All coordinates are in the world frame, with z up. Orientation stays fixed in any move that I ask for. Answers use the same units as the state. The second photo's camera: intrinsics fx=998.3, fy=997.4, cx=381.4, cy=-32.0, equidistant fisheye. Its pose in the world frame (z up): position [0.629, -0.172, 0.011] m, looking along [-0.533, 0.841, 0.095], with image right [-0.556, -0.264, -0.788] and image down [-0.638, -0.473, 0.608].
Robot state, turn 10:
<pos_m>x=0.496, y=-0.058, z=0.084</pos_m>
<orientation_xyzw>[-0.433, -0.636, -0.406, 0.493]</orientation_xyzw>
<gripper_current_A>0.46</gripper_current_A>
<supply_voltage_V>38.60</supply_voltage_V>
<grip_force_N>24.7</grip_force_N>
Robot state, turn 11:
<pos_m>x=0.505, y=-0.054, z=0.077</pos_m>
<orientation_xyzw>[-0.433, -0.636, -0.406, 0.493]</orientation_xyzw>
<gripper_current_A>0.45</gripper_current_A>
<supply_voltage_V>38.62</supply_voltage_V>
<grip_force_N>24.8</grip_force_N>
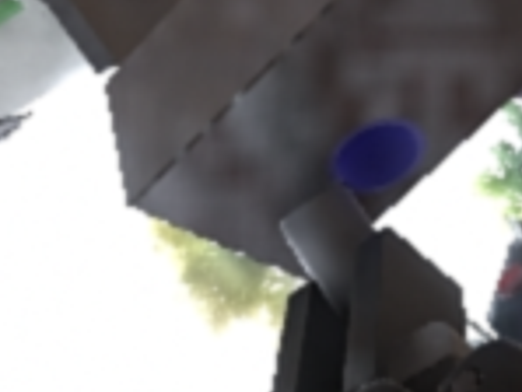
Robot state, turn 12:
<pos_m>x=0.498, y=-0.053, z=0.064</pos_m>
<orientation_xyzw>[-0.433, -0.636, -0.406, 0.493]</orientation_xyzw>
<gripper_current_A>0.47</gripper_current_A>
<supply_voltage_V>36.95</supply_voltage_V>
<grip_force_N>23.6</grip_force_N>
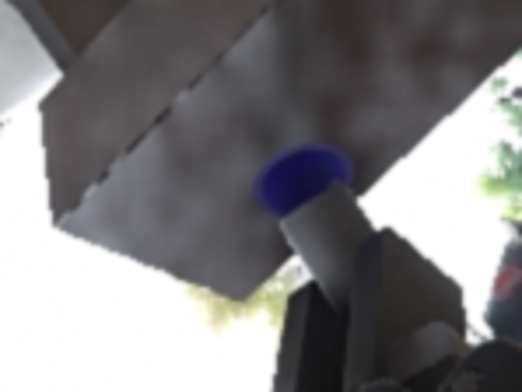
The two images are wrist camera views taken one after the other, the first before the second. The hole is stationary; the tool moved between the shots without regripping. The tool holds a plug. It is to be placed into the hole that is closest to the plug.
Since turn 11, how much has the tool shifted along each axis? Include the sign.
x=-0.007, y=0.001, z=-0.013

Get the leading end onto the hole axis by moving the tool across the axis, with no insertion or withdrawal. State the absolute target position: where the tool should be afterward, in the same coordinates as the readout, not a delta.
x=0.499, y=-0.053, z=0.063
